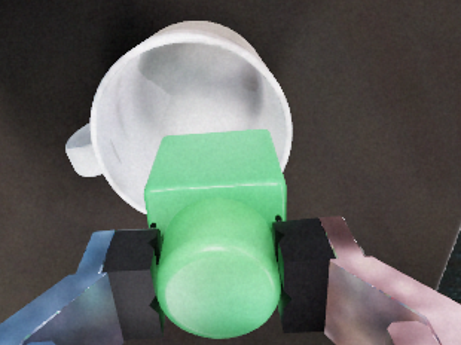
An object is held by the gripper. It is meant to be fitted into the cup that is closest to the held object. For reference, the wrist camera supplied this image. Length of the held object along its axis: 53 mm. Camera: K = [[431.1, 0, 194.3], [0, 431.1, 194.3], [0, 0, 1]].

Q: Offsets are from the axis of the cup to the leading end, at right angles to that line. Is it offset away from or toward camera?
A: Away
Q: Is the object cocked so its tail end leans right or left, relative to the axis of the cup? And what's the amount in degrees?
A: 0 degrees
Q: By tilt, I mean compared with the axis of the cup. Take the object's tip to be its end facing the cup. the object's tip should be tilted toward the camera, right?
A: yes
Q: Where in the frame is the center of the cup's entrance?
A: (188, 141)
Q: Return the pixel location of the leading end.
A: (218, 180)
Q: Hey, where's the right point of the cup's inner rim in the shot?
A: (284, 150)
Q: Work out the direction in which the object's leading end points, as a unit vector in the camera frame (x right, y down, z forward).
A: [0.05, -0.46, 0.88]
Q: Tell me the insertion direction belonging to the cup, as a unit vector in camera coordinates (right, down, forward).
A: [0.06, -0.53, 0.84]
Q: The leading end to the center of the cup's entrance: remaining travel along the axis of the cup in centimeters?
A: 0.8 cm
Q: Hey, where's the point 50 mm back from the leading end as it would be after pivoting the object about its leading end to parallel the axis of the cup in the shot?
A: (215, 302)
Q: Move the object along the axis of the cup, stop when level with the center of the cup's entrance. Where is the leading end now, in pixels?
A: (218, 167)
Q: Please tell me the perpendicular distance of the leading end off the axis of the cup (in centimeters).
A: 1.3 cm
